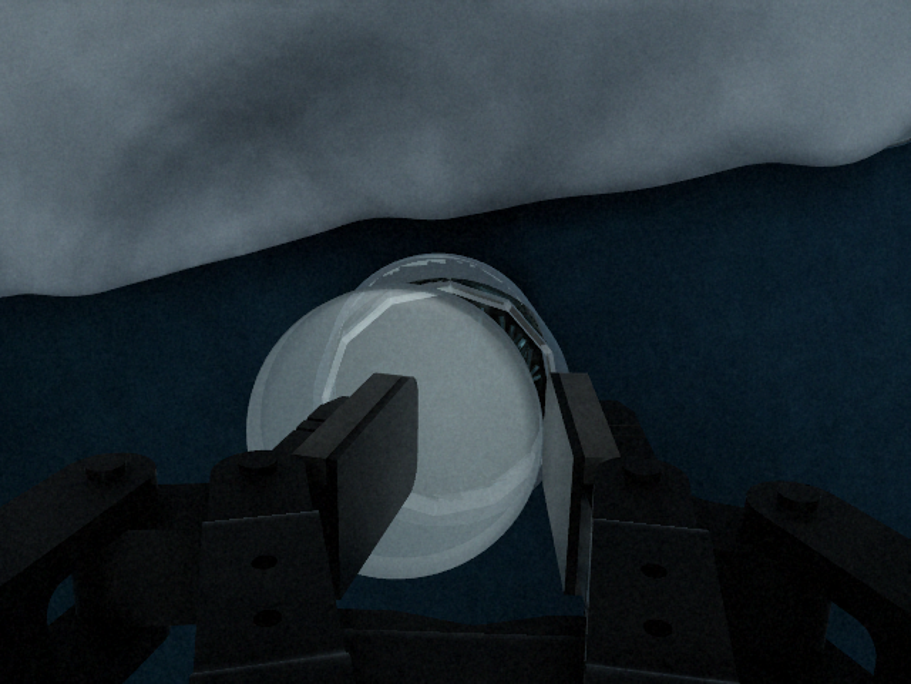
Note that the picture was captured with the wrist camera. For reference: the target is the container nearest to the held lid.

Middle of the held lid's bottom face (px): (399, 423)
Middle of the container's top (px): (443, 404)
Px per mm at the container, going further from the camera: 4.8
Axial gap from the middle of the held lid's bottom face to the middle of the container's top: 5.2 mm
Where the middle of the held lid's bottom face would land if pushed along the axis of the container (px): (399, 414)
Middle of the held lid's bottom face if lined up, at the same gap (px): (444, 412)
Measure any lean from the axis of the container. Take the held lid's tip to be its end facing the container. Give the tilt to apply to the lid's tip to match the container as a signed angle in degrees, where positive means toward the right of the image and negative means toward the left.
-4°
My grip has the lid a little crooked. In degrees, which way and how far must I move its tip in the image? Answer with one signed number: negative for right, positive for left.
4°
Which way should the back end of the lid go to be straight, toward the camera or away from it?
Away from the camera, by 7°.
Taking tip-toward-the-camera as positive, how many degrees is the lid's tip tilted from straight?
-7 degrees
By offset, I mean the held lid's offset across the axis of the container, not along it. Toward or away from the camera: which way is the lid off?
Away from the camera
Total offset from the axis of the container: 8.9 mm
